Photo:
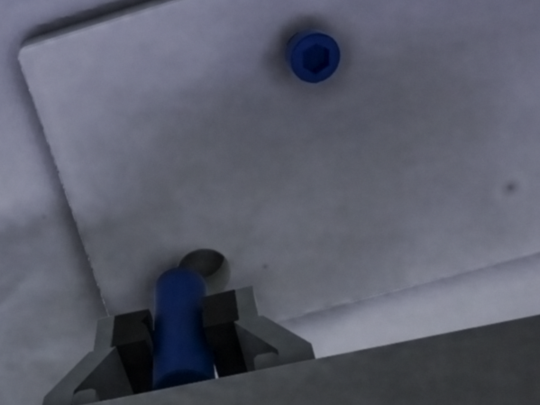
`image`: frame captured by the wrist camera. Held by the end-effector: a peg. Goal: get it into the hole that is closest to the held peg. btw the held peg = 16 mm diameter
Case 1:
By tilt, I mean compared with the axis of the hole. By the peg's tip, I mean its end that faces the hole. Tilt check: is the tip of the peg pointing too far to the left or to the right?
right
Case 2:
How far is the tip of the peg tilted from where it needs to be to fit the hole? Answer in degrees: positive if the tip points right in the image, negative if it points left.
+5°
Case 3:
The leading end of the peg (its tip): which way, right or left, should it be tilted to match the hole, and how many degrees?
Left, 5°
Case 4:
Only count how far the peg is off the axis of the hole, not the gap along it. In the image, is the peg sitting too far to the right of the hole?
No
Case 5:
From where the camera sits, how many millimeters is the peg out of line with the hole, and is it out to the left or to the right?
7.9 mm, to the left
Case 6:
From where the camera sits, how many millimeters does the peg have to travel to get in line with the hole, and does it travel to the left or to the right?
7.9 mm, to the right
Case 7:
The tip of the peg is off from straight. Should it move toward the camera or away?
away
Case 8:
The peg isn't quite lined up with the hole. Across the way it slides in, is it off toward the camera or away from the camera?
away
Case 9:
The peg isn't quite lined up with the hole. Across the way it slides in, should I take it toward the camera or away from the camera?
toward
